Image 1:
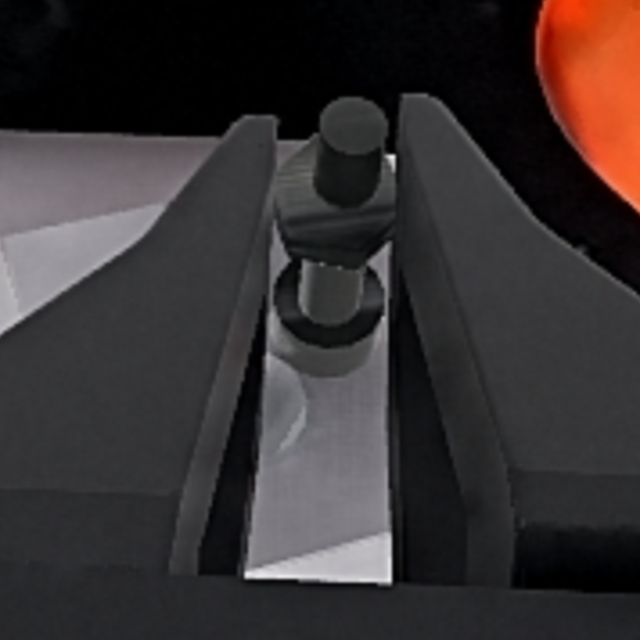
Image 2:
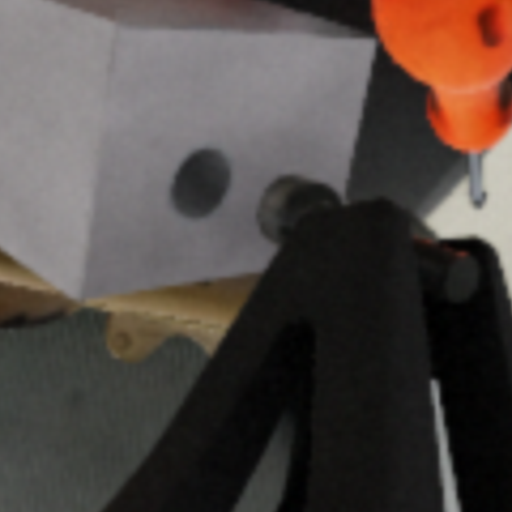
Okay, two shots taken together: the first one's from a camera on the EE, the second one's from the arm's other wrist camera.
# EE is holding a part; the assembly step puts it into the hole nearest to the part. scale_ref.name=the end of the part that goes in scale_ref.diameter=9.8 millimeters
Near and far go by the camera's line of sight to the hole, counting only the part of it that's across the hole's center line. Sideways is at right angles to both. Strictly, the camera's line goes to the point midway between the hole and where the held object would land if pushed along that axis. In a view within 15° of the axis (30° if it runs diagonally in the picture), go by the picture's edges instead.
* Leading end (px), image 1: (324, 332)
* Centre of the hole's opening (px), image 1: (251, 402)
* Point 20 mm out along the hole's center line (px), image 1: (305, 305)
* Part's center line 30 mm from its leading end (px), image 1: (349, 144)
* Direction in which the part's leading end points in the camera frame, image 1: [-0.08, 0.66, 0.75]
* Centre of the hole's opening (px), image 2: (201, 184)
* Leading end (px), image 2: (284, 208)
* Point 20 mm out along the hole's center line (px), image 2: (305, 235)
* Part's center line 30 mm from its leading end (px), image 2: (445, 271)
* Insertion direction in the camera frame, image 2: [-0.72, -0.36, 0.60]
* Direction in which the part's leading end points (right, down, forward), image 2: [-0.62, -0.26, 0.74]
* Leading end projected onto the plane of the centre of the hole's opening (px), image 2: (224, 179)
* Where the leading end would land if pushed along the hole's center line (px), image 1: (291, 388)
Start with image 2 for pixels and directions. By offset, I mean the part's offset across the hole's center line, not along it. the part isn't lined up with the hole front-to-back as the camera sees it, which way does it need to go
forward, toward the camera
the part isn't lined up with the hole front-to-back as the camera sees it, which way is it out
back, away from the camera
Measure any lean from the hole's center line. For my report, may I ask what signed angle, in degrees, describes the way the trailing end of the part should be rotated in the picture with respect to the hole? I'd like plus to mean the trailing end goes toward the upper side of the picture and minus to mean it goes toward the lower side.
-3°
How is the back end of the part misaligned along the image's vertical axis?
Tilted up
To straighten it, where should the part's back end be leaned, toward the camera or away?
It should be leaned away from the camera.
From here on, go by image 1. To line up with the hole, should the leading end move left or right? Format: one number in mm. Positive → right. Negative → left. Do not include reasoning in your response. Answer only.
-3
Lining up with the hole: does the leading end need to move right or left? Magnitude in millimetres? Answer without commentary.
Left, 3 mm
